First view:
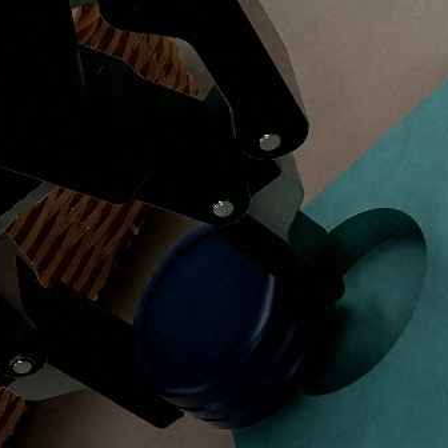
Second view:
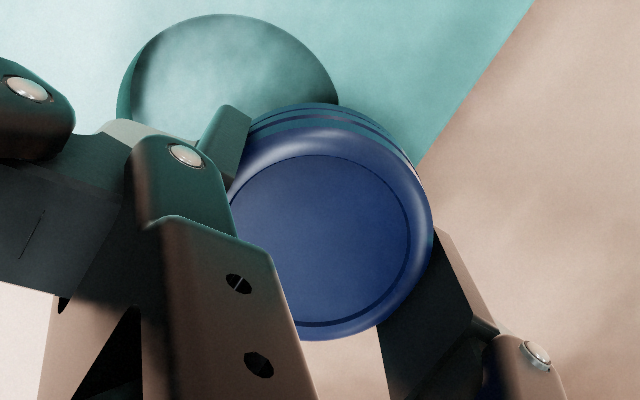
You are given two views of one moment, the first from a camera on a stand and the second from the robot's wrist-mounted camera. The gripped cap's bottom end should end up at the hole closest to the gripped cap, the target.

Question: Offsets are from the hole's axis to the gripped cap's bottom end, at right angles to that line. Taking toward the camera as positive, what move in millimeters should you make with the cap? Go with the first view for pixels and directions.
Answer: 15.0 mm
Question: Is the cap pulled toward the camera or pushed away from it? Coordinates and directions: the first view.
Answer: pushed
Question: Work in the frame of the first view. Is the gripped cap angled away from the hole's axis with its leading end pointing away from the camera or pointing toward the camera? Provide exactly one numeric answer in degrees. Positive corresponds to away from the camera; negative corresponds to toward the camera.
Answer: +6
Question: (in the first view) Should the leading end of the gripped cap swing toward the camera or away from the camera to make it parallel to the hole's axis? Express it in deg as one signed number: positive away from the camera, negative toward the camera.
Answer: -6
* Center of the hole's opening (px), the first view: (347, 299)
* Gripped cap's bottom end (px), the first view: (258, 338)
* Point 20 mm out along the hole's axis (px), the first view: (285, 258)
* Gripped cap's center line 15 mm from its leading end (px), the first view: (215, 310)
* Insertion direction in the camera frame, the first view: [0.66, 0.49, 0.57]
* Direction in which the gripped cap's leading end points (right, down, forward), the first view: [0.61, 0.47, 0.64]
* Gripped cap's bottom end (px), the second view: (312, 204)
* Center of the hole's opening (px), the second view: (230, 128)
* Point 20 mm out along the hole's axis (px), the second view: (220, 169)
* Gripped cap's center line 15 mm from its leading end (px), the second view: (314, 234)
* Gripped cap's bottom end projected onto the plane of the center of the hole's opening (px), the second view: (312, 196)
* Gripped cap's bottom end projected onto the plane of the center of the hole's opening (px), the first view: (270, 345)
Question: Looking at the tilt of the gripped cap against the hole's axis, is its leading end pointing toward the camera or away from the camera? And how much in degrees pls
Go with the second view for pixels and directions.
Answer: 6° away
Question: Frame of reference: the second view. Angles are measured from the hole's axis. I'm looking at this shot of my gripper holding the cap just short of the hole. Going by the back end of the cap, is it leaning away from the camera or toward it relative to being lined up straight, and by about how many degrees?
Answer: Toward the camera, 6°
